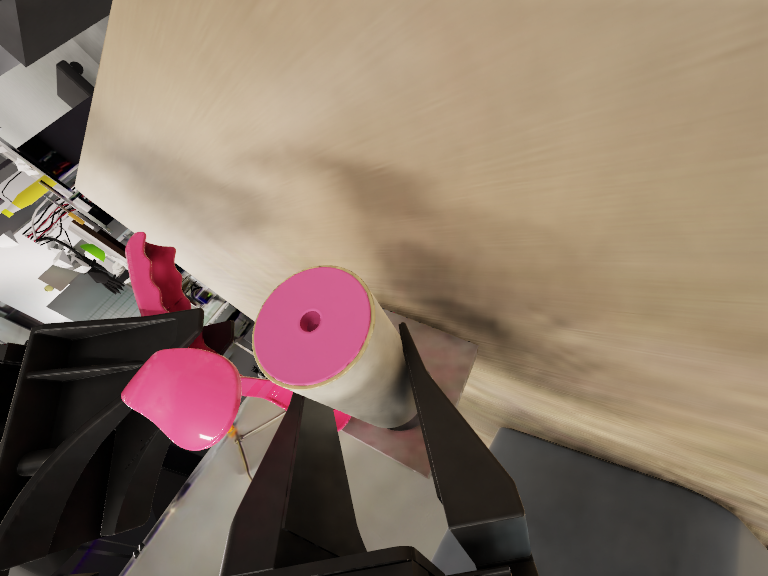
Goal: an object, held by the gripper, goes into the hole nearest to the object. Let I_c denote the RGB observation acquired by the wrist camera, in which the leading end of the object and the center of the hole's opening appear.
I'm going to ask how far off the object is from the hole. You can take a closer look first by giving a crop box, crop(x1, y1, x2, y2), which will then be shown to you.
crop(280, 270, 500, 490)
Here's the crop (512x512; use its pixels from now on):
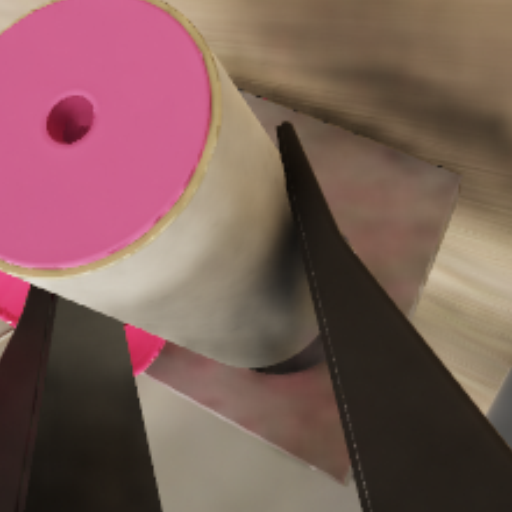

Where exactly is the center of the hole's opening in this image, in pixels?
[278, 284]

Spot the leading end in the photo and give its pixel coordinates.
[253, 273]

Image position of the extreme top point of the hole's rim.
[276, 203]

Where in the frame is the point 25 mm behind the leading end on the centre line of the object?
[224, 249]

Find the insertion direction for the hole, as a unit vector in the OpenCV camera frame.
[0.16, 0.49, 0.85]

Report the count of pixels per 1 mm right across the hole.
3.7

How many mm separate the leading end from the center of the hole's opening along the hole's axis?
Can't tell exactly when looking along the axis: roughly 6 to 30 mm. A look from the side would settle it.

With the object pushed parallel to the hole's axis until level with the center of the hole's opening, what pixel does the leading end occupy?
[266, 296]

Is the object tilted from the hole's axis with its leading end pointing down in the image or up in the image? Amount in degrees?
2 degrees up

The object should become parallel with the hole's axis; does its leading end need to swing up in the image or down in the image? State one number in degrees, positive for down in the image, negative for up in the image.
2

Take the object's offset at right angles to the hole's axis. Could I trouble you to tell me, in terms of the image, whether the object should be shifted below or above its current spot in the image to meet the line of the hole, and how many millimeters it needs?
Above, 2.9 mm

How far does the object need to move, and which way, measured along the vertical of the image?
2.9 mm toward the top

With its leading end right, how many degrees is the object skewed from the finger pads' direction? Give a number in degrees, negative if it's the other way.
0

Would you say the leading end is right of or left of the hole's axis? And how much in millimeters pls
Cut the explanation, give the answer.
3.2 mm left
